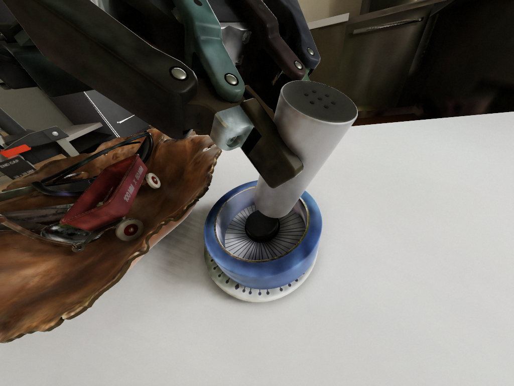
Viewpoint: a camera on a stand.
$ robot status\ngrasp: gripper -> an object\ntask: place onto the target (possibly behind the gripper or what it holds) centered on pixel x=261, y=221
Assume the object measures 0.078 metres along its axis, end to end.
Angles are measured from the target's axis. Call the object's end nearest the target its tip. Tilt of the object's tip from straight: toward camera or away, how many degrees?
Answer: Away, 16°
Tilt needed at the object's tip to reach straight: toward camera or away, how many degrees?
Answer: Toward, 16°
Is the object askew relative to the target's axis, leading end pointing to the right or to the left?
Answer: left
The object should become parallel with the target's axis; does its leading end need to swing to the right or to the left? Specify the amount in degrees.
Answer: 16 degrees right
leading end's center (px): (273, 199)
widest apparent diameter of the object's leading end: 40 px
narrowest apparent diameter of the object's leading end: 33 px
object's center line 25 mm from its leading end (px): (282, 180)
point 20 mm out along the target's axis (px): (257, 206)
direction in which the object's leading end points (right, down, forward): [-0.15, 0.54, 0.83]
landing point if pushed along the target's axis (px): (276, 219)
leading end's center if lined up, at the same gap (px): (256, 202)
